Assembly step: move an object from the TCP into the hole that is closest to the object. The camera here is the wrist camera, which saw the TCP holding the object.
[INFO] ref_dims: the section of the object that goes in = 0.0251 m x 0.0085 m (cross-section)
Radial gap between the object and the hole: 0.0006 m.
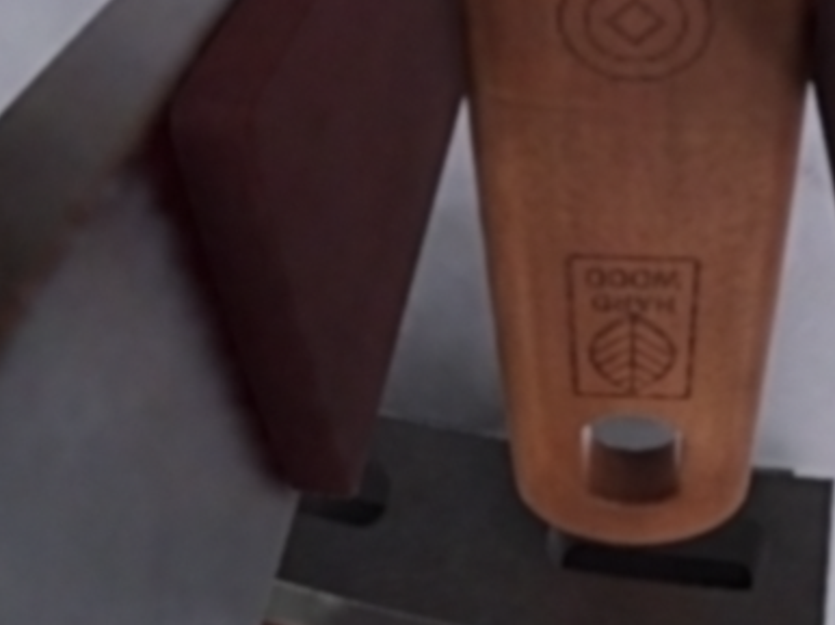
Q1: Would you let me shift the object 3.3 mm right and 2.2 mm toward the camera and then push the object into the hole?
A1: No. Tilt the object's tail end 10° toward the camera, pivoting on its leading end. Twist it 6° clockwise, as seen from its tail end. Then make that move, and guide it straight in.
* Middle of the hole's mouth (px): (658, 545)
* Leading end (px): (631, 520)
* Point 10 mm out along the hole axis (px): (660, 522)
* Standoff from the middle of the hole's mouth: 3.2 mm
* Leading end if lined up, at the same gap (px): (659, 538)
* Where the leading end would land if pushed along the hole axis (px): (631, 528)
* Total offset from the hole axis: 3.9 mm
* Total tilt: 10°
